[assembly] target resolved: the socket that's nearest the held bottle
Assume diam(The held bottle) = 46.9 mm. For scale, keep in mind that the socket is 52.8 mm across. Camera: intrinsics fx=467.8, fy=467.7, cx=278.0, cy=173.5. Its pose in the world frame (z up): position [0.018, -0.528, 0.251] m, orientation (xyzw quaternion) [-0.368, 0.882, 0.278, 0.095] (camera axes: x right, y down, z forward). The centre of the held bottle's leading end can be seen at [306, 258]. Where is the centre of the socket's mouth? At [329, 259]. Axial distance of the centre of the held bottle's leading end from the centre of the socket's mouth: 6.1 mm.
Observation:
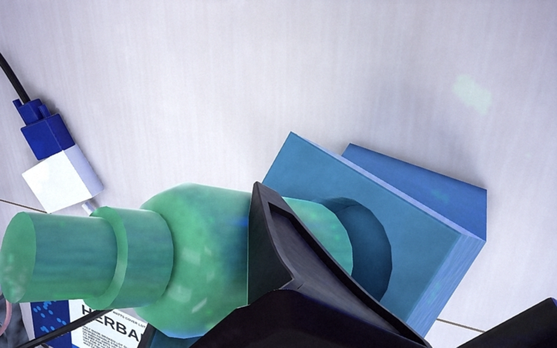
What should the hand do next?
Swing the held bottle's tail end 9.0 degrees nearer to the camera, pivoting on its leading end. Move the held bottle 7.7 mm nearer to the camera. Then slide it straight in.
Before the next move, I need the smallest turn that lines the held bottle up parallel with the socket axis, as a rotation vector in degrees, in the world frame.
[7, -3, -5]
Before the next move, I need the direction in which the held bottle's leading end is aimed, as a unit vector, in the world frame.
[-0.59, 0.11, -0.80]
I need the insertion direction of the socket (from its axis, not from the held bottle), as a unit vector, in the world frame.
[-0.52, 0.25, -0.81]
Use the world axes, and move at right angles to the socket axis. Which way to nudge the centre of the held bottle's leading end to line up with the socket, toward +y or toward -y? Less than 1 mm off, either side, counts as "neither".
-y
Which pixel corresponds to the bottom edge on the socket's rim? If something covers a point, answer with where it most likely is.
[328, 326]
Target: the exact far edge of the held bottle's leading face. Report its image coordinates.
[264, 256]
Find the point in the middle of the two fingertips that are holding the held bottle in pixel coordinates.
[227, 233]
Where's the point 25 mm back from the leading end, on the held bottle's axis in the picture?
[265, 258]
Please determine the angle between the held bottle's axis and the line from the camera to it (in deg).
37.4
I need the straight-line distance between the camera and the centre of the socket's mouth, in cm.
19.8 cm
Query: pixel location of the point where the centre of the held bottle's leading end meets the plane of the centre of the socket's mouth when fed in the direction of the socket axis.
[313, 259]
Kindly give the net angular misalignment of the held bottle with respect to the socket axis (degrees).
9.1
